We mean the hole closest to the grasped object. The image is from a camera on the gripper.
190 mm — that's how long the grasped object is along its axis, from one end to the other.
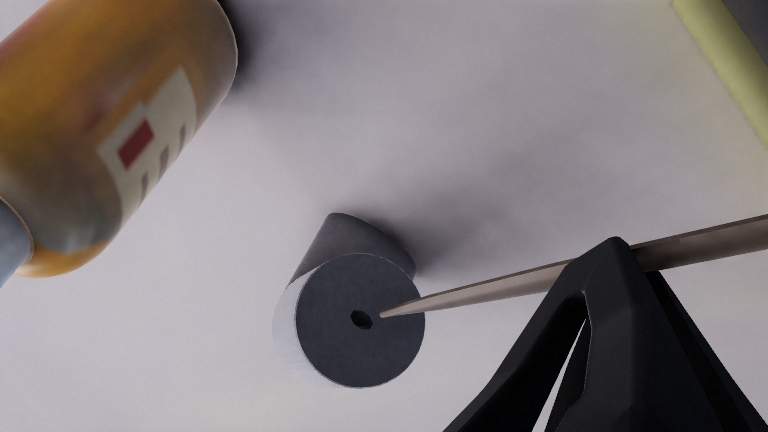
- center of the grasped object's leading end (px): x=383, y=313
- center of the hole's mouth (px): x=361, y=319
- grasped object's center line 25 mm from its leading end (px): x=419, y=305
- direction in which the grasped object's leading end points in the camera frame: [-0.41, 0.18, 0.89]
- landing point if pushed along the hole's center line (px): x=371, y=316
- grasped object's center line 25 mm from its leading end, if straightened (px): x=406, y=307
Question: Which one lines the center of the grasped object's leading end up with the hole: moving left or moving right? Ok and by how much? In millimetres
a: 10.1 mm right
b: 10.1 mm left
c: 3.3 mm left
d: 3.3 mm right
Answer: c
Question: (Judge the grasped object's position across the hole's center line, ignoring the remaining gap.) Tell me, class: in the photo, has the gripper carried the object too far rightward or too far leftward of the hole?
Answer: It has carried it too far rightward.
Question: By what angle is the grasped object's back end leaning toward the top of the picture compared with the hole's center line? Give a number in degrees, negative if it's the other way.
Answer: 1
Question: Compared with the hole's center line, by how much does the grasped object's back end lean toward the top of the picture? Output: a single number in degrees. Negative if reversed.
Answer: 1
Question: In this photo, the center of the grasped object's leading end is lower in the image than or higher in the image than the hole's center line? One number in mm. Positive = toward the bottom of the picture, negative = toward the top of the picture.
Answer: -1.2
